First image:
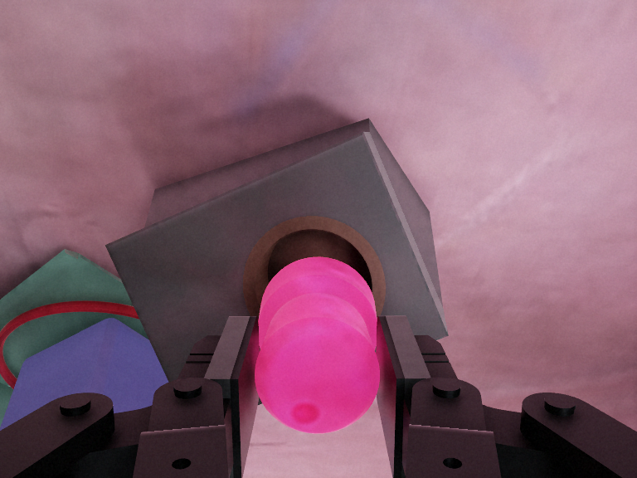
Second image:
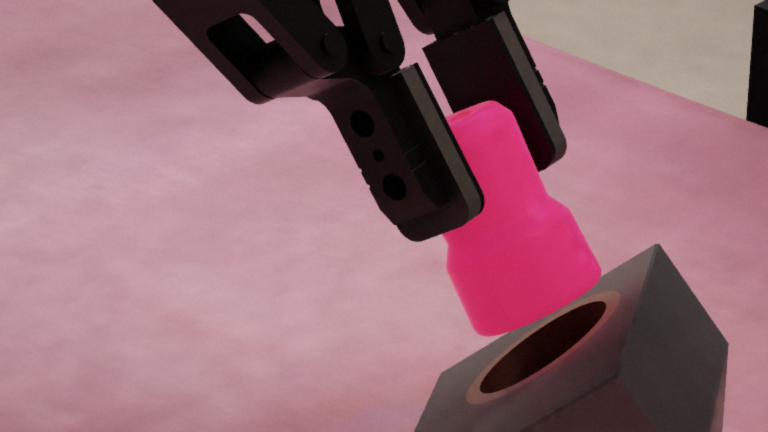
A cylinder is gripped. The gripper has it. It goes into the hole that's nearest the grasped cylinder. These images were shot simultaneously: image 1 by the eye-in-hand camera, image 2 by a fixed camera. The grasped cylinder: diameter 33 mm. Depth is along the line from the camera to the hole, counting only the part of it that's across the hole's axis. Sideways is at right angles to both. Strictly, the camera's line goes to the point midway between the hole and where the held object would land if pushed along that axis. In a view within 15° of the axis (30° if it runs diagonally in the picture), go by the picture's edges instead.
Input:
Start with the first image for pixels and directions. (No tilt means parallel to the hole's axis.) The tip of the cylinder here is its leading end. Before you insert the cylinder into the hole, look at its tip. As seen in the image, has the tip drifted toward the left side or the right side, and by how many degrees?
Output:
The left side, 9 degrees

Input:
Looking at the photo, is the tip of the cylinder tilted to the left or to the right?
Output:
To the left.

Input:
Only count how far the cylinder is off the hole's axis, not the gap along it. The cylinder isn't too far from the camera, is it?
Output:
Yes, it is.

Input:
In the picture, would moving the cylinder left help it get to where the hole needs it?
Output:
Yes
